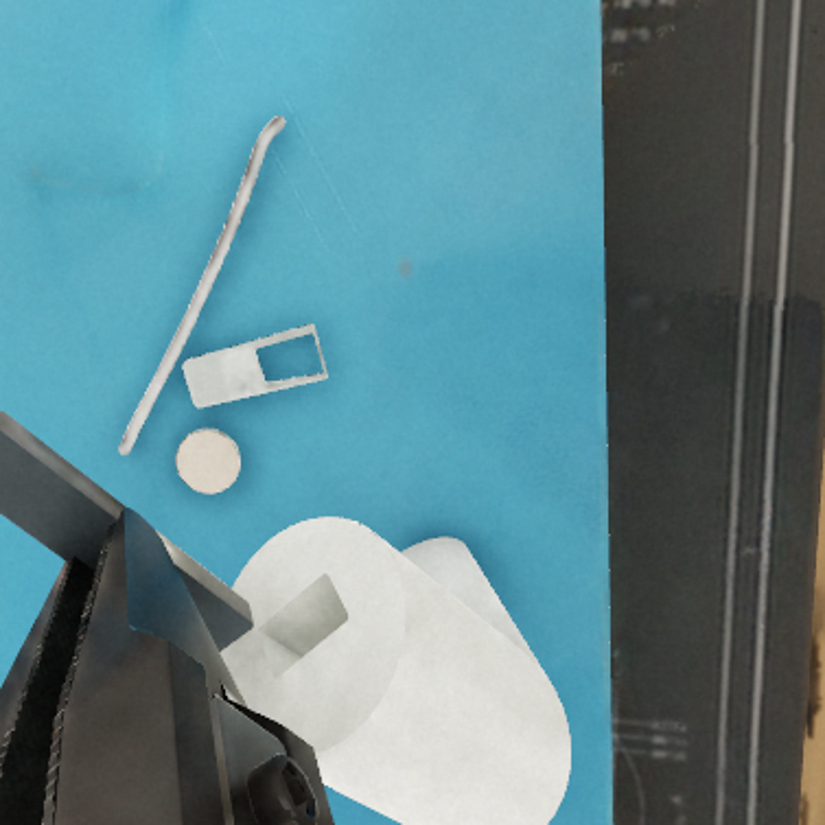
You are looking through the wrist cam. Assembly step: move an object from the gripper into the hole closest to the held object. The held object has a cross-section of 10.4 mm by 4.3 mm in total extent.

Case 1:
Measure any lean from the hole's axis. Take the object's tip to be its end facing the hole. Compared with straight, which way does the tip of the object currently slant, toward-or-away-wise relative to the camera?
Toward the camera
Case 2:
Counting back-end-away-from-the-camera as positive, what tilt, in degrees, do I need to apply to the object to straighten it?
-2.9 degrees
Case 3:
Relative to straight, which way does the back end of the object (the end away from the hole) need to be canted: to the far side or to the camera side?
Camera side
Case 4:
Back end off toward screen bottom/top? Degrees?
Toward screen top, 4.3°
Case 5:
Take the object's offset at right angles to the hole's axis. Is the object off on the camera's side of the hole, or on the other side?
the other side
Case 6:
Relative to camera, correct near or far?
Near
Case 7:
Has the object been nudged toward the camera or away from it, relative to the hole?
Away from it
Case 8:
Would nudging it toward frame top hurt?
No
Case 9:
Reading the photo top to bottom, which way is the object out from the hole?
Toward the bottom
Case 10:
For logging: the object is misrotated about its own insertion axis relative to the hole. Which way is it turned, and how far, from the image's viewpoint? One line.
clockwise 3.8 degrees
